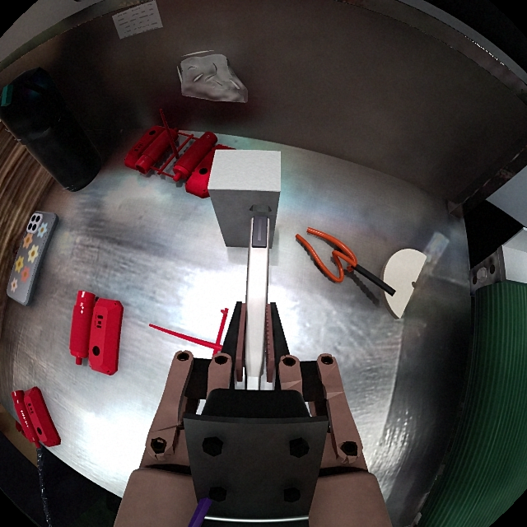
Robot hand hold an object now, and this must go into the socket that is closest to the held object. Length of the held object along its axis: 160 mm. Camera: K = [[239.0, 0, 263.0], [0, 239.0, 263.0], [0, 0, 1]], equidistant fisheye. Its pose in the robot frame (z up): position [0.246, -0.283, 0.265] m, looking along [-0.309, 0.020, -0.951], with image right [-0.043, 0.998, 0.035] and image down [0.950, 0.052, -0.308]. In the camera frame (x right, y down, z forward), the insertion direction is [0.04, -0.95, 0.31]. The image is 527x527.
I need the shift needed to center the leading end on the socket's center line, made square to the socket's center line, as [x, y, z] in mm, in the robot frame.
[0.0, -0.3, 3.9]
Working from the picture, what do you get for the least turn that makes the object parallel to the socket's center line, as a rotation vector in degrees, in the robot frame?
[0, 0, 0]
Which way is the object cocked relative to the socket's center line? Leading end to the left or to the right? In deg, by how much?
0°
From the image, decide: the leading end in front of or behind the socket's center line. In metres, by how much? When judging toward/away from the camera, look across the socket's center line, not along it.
0.0039 m behind
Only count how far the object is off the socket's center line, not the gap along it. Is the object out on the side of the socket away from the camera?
Yes
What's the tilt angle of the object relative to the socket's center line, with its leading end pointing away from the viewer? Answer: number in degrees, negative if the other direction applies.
0
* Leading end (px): (260, 217)
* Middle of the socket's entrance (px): (260, 208)
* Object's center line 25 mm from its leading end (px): (258, 245)
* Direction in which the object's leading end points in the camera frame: [0.04, -0.95, 0.31]
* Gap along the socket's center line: 0.0070 m
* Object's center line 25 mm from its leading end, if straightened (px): (258, 245)
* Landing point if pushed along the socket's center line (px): (260, 210)
